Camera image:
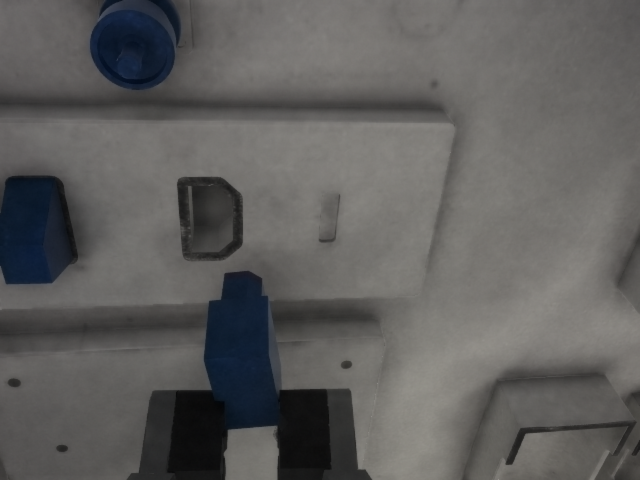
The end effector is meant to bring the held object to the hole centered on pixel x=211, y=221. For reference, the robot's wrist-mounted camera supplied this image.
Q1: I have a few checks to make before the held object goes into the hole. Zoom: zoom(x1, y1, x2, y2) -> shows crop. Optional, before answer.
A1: zoom(70, 120, 420, 470)
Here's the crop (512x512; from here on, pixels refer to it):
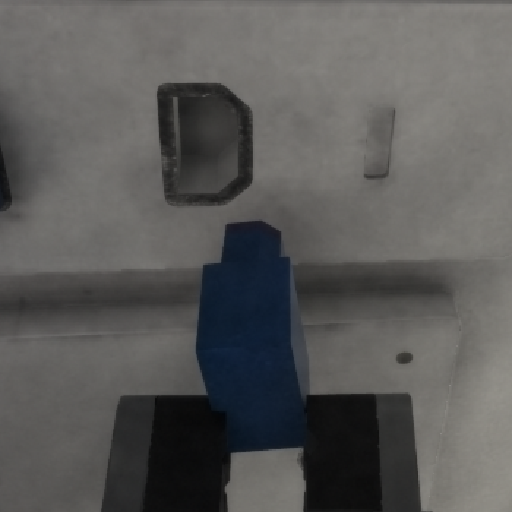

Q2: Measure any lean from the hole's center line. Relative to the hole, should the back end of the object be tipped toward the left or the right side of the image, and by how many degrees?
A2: Toward the right side, 5 degrees

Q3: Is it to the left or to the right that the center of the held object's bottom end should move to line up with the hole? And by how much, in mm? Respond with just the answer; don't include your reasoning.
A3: left, 8 mm

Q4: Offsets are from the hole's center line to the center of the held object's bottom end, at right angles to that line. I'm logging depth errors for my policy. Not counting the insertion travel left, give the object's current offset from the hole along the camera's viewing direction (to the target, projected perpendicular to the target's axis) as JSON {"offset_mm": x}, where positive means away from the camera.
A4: {"offset_mm": 13}

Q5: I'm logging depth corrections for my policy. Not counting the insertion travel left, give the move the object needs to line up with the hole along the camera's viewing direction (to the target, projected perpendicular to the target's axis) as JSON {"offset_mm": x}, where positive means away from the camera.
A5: {"offset_mm": -13}

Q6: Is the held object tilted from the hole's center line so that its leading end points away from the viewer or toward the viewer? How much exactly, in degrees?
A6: toward, 1 degree

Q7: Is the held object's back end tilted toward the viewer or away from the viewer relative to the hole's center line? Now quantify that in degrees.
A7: away, 1 degree
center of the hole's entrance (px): x=206, y=147
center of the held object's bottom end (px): x=261, y=264
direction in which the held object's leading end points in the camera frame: [-0.04, -0.59, 0.81]
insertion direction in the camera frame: [-0.13, -0.58, 0.80]
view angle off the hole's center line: 34 degrees
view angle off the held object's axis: 42 degrees

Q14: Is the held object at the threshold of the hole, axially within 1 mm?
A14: no
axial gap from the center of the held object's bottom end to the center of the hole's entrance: 13 mm
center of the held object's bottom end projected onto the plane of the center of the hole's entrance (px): x=258, y=212
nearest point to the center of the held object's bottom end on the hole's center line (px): x=205, y=198
